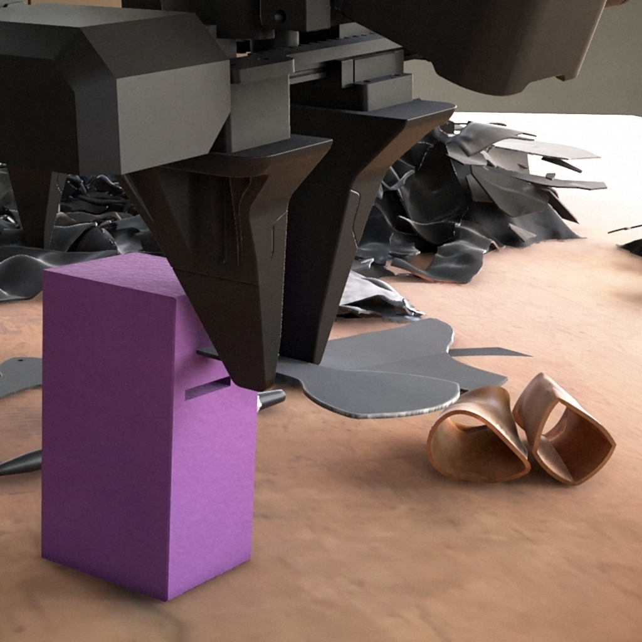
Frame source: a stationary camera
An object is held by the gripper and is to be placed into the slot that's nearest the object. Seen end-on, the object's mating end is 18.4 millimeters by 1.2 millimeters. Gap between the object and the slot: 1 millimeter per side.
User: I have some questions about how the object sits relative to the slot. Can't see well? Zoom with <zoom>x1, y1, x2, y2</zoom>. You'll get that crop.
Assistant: <zoom>120, 170, 420, 470</zoom>
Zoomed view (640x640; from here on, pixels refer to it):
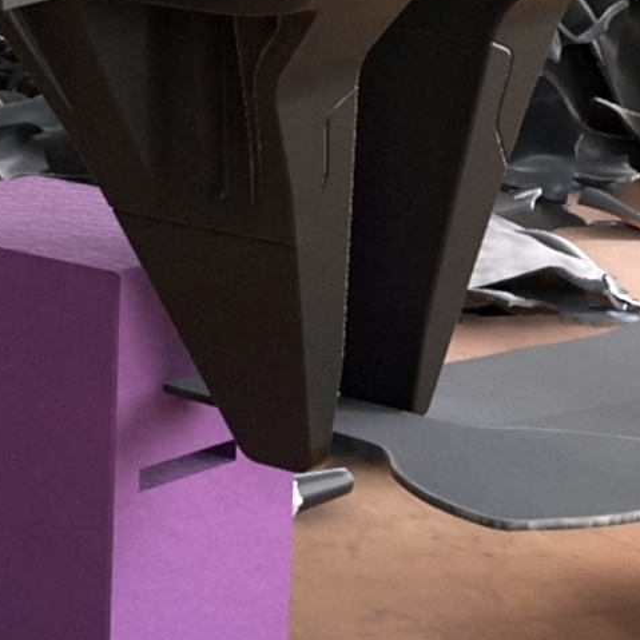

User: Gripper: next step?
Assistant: Roll the object 3° counterclockwise, as seen from its rear end. Move the object 10.9 mm down in the image and 3.7 mm away from the camera. Then slide it straight in.

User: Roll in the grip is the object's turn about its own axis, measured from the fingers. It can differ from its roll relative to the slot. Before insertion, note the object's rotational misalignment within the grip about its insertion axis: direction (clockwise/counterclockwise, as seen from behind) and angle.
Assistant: Clockwise, 8°
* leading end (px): (196, 380)
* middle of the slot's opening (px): (188, 464)
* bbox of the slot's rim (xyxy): [138, 437, 237, 492]
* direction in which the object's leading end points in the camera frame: [-0.81, -0.19, 0.56]

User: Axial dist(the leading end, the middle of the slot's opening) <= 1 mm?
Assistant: yes
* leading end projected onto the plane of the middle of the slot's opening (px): (192, 379)
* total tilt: 2°
